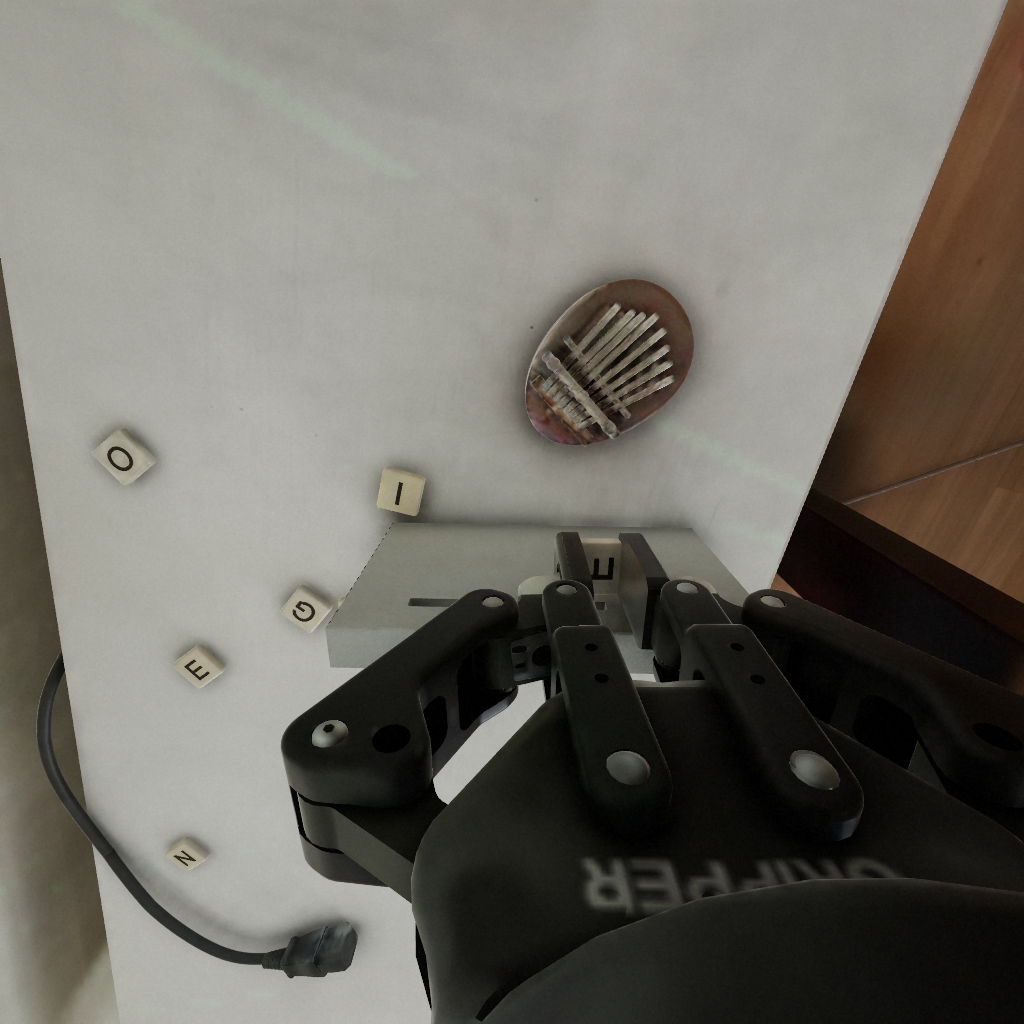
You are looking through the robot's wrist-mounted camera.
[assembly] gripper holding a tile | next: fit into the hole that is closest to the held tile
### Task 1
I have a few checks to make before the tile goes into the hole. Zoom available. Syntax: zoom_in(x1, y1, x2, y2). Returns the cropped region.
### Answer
zoom_in(520, 490, 670, 640)
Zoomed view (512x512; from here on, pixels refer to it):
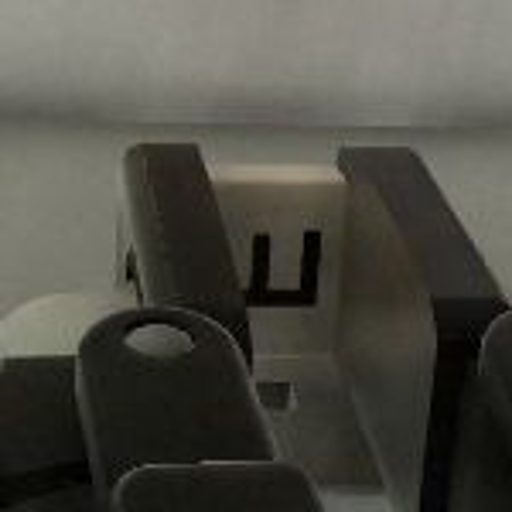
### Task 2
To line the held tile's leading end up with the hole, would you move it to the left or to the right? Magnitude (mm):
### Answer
left, 5.2 mm
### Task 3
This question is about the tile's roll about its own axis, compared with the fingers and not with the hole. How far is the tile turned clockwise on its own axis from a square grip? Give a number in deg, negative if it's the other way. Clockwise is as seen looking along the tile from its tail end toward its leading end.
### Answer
1
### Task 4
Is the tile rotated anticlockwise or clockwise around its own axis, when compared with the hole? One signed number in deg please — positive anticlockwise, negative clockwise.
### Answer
0
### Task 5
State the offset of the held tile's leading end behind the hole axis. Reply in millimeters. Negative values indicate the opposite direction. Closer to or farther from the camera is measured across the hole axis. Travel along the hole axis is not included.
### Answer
3.9
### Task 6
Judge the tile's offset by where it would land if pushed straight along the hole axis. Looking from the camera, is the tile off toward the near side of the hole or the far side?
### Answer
Far side
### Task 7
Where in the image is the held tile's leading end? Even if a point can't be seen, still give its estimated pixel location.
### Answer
(252, 349)
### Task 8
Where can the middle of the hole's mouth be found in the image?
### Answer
(195, 393)
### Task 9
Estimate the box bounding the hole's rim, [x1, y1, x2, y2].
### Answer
[94, 378, 299, 410]
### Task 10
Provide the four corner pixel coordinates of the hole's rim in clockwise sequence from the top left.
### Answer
(94, 378), (290, 382), (299, 410), (97, 406)
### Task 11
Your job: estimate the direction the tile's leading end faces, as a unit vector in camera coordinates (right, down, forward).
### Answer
[0.00, 0.95, 0.33]
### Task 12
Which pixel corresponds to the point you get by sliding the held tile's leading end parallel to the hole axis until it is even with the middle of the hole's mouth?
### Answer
(249, 379)
